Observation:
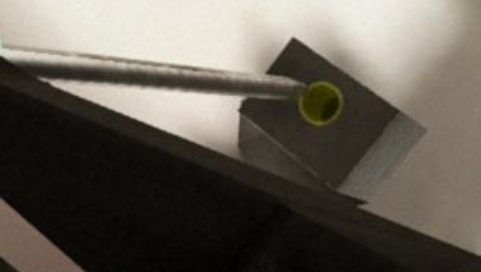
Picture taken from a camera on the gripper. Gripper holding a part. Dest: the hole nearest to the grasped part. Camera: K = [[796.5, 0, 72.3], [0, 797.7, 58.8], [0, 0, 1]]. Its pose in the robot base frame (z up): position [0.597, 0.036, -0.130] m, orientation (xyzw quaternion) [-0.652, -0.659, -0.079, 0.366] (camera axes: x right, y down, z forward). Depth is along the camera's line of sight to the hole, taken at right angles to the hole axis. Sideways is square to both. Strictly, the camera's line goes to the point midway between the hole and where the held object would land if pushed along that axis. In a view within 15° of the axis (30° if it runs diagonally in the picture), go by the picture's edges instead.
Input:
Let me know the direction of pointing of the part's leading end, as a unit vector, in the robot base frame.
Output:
[-0.15, 0.97, -0.21]

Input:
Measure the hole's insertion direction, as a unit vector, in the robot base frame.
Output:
[0.00, 0.95, -0.30]

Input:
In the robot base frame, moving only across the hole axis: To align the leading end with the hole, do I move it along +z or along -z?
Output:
+z

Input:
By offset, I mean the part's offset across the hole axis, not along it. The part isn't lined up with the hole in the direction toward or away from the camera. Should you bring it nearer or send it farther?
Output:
Nearer

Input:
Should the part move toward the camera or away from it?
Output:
toward

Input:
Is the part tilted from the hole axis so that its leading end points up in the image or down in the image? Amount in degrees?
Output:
10 deg up

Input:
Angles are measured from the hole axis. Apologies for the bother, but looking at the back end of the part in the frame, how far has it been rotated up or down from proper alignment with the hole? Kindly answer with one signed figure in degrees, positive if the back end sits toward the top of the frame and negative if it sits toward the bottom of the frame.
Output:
-10°

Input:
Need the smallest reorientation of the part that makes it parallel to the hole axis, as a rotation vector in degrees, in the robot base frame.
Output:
[-5, -3, -8]

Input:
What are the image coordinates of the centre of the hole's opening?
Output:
[320, 103]

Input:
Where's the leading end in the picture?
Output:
[309, 90]

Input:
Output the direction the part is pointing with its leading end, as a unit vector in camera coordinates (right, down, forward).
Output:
[0.63, 0.07, 0.77]

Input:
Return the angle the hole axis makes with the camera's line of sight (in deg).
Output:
23

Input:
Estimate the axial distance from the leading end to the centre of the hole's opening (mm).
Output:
1

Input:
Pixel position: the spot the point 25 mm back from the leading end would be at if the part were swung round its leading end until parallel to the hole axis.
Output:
[271, 68]

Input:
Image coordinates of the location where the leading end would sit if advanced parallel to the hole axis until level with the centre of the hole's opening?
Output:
[310, 91]
